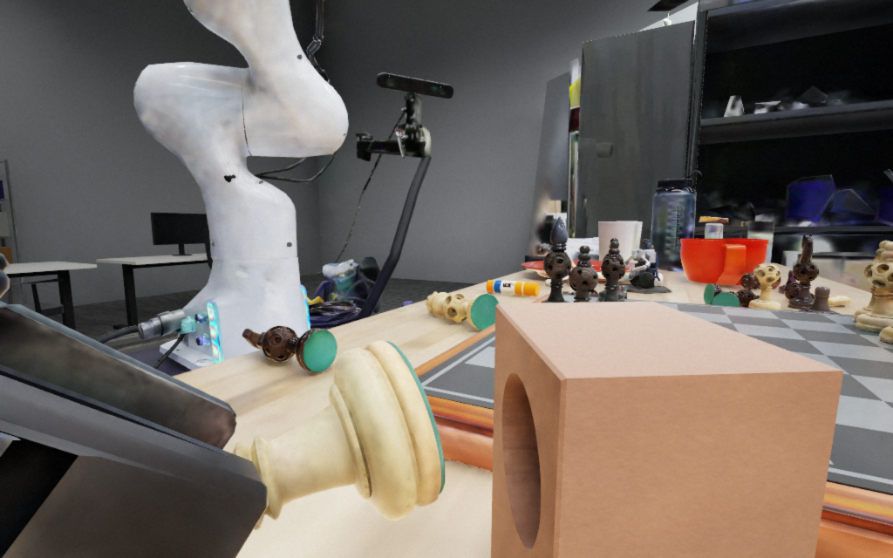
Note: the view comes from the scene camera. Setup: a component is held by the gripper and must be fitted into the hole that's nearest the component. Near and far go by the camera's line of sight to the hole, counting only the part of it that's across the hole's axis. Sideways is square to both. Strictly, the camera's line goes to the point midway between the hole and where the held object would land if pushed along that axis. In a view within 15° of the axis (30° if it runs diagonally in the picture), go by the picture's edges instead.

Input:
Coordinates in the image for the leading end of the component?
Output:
(410,415)

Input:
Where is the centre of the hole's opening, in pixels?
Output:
(517,454)

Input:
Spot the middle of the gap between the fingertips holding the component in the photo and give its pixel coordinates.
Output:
(206,514)

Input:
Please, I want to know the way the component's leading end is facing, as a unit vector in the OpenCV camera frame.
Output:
[0.87, -0.23, 0.44]

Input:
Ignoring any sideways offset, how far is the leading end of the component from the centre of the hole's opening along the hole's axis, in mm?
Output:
19.7 mm

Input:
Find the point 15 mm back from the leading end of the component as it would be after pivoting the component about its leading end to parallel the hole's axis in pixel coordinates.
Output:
(325,418)

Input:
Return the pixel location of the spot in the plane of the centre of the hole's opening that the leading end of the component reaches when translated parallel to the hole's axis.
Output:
(518,411)

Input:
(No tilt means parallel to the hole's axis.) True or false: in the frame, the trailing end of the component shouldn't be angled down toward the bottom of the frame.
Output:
True

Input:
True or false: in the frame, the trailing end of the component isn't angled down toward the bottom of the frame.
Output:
False

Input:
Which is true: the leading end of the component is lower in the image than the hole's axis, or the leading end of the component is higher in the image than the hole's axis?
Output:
higher

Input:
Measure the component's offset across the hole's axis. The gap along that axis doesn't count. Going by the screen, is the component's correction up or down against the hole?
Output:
The correction is down on the screen.

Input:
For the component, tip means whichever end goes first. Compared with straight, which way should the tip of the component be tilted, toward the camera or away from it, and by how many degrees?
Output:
Toward the camera, 17°

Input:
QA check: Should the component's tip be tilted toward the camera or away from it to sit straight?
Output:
The tip should be tilted 17° toward the camera.

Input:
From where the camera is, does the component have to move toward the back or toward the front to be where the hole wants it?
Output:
back

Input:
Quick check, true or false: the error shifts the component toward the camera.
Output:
True
